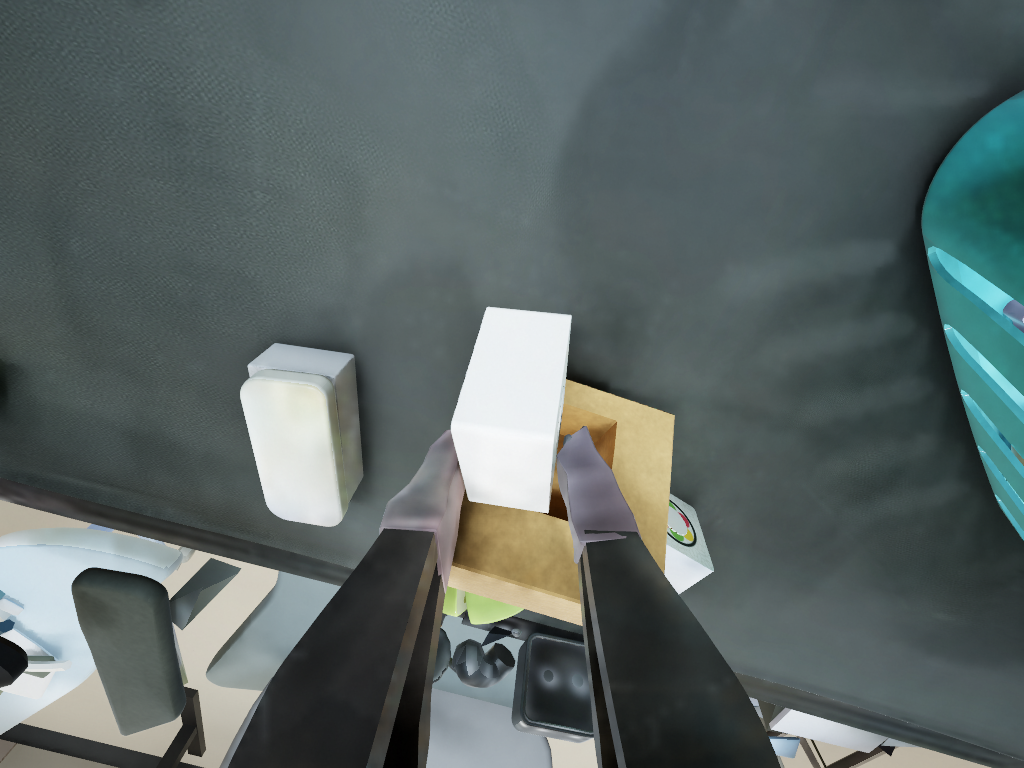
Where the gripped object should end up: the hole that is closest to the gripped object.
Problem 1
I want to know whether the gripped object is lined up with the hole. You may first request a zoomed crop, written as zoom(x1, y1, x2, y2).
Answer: zoom(250, 230, 690, 670)
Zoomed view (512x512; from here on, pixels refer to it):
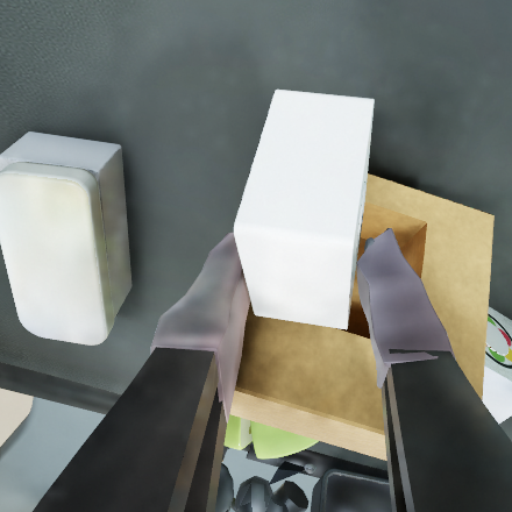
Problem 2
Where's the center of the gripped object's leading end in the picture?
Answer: (314, 254)
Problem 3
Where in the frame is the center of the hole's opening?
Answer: (381, 270)
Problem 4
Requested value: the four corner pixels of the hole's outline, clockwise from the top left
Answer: (354, 198), (428, 222), (411, 351), (326, 325)
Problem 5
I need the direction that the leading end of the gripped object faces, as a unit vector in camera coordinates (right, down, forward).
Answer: [0.03, 0.61, 0.79]
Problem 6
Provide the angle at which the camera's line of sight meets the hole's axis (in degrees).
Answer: 28 deg
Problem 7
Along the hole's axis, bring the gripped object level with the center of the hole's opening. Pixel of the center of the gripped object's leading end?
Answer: (305, 267)
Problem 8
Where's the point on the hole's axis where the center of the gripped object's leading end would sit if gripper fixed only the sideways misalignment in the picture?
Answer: (393, 258)
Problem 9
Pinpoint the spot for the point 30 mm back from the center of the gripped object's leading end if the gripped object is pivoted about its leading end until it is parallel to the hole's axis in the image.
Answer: (348, 201)
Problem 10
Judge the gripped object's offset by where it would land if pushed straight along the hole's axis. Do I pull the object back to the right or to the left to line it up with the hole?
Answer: right
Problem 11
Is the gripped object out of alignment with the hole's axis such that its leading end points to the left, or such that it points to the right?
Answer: Right
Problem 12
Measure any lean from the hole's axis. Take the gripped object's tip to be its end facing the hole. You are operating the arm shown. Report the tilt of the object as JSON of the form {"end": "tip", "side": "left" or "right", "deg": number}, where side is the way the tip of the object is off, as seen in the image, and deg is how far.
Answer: {"end": "tip", "side": "right", "deg": 14}
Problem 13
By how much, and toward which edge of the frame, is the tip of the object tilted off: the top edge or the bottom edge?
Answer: 9° toward the bottom edge
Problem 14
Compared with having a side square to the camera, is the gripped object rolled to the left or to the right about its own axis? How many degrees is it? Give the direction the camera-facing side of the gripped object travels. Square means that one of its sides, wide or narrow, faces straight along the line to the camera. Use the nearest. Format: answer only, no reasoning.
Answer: Left, 11 deg
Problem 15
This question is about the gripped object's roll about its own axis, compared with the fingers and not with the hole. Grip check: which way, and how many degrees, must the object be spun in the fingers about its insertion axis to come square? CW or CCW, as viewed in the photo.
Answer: CCW 8°
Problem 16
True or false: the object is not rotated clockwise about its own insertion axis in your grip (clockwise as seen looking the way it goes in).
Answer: False
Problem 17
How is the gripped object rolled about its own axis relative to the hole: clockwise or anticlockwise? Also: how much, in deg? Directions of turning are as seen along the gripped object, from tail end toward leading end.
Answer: Anticlockwise, 3 deg
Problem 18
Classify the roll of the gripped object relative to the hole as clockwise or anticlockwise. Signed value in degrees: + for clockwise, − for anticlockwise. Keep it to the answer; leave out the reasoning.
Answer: -3
